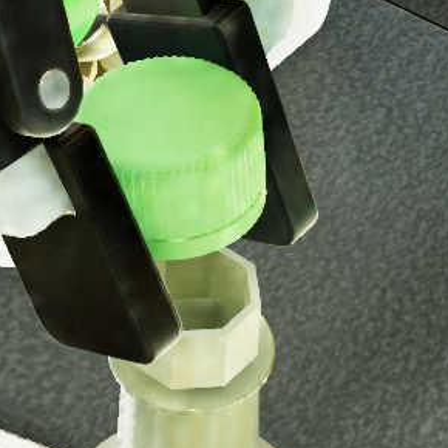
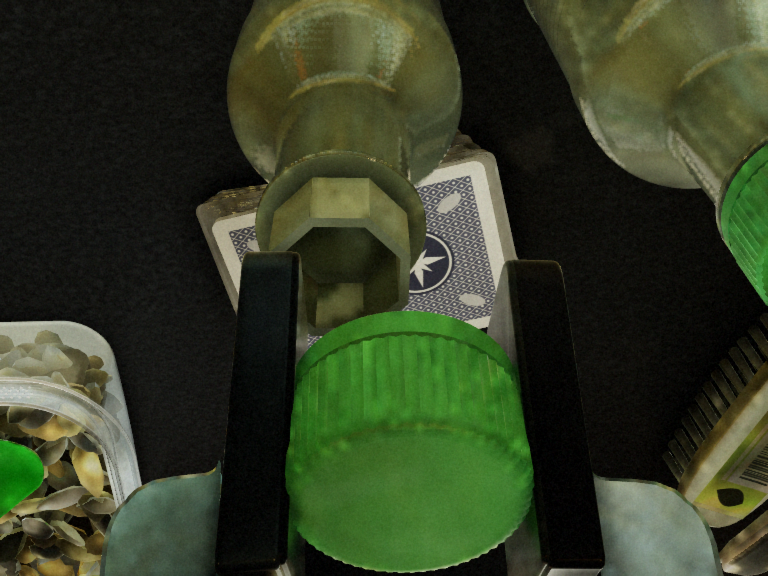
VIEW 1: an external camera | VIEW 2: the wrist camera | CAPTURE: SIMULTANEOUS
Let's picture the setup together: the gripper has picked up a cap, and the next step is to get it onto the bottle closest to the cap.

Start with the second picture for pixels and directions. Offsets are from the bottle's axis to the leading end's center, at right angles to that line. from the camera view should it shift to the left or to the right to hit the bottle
to the left
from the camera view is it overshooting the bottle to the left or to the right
to the right
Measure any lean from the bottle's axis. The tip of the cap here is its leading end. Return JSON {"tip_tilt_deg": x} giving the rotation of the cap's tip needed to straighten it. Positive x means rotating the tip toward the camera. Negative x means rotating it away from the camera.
{"tip_tilt_deg": -7}
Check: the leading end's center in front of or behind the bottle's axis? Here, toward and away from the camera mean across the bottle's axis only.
In front
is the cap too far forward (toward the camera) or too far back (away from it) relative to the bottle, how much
too far forward, 1.7 mm
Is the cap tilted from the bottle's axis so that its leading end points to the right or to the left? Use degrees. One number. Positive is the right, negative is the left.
0
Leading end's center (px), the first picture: (173, 197)
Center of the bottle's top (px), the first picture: (193, 287)
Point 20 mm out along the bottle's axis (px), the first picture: (197, 195)
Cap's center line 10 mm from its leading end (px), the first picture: (167, 142)
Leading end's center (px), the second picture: (403, 394)
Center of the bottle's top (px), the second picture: (338, 279)
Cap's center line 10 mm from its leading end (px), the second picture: (407, 463)
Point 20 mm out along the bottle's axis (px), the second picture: (335, 368)
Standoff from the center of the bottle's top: 27.1 mm
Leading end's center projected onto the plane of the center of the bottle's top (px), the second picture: (395, 268)
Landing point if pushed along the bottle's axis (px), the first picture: (170, 323)
